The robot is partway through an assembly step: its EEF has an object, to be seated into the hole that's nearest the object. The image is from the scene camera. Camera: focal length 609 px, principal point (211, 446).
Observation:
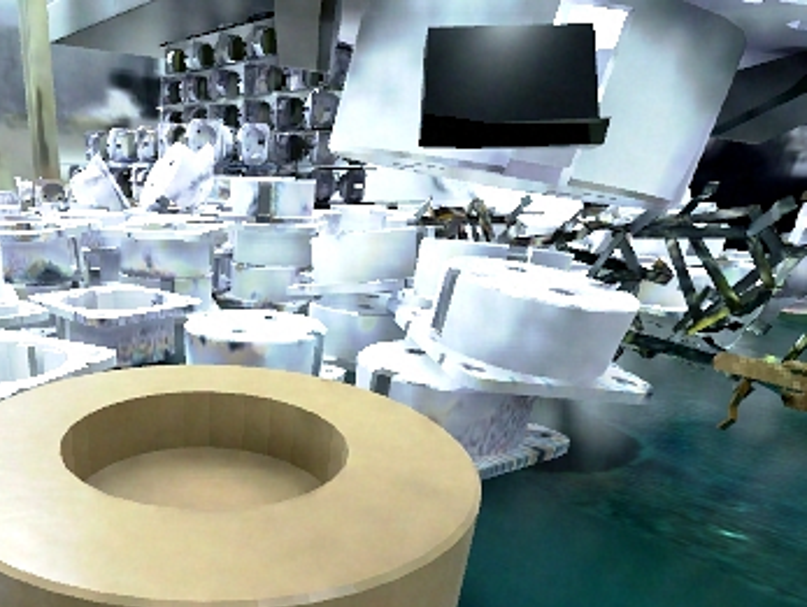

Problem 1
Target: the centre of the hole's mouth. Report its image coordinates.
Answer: (204, 438)

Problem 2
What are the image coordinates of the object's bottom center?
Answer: (488, 181)

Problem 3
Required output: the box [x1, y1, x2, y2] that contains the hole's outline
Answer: [60, 391, 349, 509]

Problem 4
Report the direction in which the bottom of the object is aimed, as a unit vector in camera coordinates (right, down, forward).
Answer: [-0.16, 0.89, 0.42]

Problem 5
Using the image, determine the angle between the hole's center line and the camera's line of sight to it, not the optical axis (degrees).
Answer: 66°

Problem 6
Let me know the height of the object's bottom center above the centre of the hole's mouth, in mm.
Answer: 35.8 mm

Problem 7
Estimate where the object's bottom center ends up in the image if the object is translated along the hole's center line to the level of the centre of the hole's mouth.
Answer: (440, 438)

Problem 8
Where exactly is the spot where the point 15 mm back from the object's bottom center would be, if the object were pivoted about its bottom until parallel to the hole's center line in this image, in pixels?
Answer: (514, 42)

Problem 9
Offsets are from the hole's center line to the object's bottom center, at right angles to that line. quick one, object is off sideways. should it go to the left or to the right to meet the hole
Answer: to the left

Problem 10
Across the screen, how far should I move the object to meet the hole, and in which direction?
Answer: 34.8 mm to the left

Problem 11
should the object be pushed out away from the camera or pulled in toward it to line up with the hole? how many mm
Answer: pulled in toward the camera, 8.4 mm

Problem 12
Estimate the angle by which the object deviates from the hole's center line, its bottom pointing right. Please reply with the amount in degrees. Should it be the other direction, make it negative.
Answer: -9

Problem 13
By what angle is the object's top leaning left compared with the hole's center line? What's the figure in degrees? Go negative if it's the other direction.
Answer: -9
